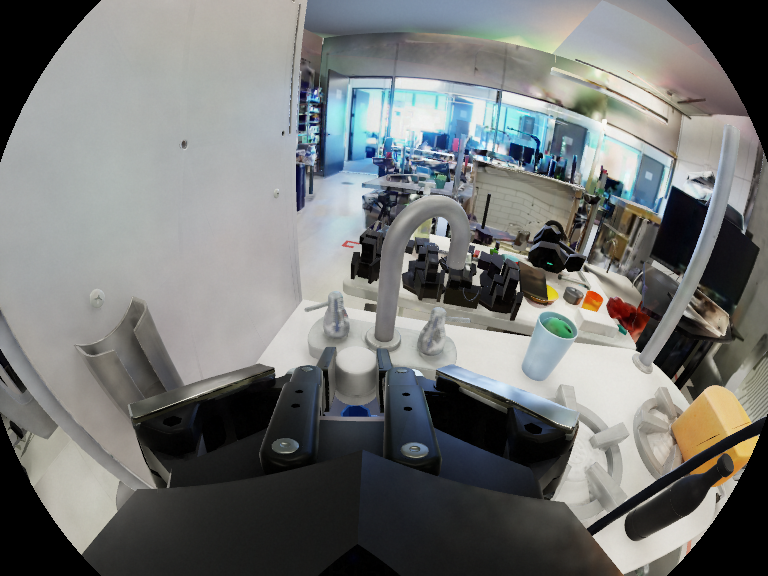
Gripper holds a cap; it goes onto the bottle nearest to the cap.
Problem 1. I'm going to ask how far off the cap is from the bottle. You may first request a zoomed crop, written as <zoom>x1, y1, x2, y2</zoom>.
<zoom>310, 340, 430, 460</zoom>
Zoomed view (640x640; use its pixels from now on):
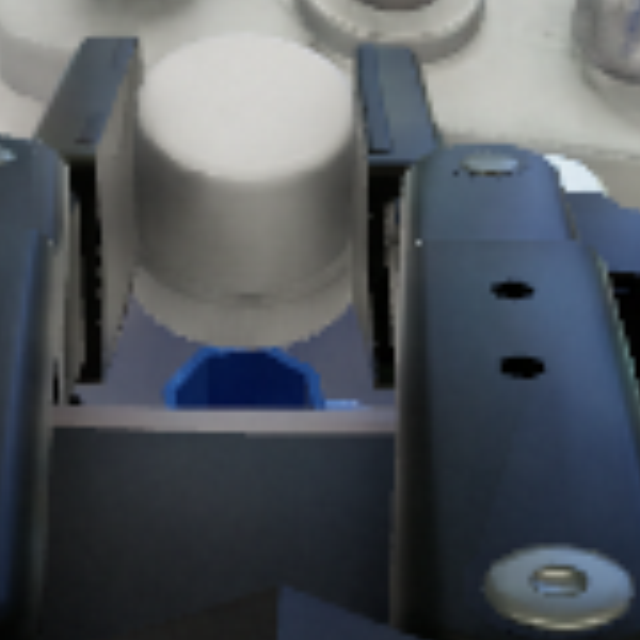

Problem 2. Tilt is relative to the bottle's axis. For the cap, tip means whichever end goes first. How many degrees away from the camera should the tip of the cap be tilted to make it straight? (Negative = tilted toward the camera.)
3°

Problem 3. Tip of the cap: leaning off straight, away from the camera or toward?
Toward

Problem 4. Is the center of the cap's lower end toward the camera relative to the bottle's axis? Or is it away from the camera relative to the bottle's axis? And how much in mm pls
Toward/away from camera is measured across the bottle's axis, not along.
away, 1 mm

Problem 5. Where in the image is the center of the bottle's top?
[245, 405]

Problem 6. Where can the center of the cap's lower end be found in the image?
[244, 257]

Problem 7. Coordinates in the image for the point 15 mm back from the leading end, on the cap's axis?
[245, 158]

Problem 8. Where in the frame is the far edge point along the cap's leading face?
[245, 173]

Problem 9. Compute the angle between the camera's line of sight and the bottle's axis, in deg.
32 deg

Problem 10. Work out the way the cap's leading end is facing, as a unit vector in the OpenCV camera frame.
[-0.08, 0.88, 0.47]

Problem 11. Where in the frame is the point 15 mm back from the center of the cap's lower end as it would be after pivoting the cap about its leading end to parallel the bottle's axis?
[245, 165]

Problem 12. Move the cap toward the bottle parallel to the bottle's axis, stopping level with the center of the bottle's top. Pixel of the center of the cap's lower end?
[242, 400]
